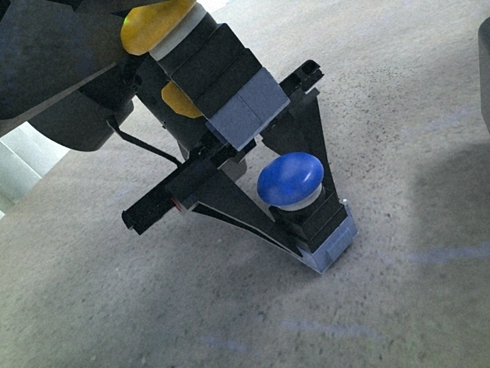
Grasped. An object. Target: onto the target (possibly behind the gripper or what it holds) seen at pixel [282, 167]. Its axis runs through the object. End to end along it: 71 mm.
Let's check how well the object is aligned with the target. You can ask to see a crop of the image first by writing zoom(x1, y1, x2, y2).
zoom(130, 0, 400, 270)
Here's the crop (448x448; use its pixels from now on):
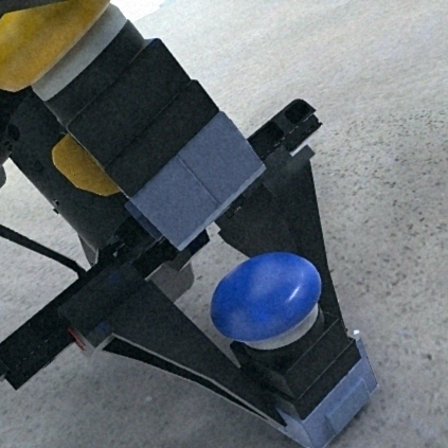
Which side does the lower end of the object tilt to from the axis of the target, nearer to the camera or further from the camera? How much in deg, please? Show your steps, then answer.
If it were straight, the object would be seen about 65° from end-on
It's seen about 68° from end-on
Its rear end leans 68 - 65 = 3° further from the camera, so its lower end points nearer to the camera
Answer: Nearer, 3°
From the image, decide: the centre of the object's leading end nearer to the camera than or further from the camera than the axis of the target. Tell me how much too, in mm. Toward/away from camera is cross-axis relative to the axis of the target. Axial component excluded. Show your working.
Lower end at (198, 198), target at (253, 278)
Gap along the axis ≈ 36.4 mm
Pushed straight on, it lands at (243, 284)
Its miss has a component of 0.5 px nearer to the camera
Scale that way ≈ 1.66 px/mm
Offset = 0.5 / 1.66 = 0.3 mm
Answer: Nearer, 0.3 mm
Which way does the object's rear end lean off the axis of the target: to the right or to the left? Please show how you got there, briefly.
Lower end at (198, 198)
50 mm back along its center line: (81, 65)
If it were straight, that would be at (115, 42)
The difference has a component of 41.1 px to the left
At about 3.83 px/mm, that's 41.1 / 3.83 = 10.7 mm
Its rear end leans asin(10.7 / 50) = 12° that way, so its lower end points to the right
Answer: Left
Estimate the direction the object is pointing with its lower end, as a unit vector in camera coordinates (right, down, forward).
[0.62, 0.61, 0.49]
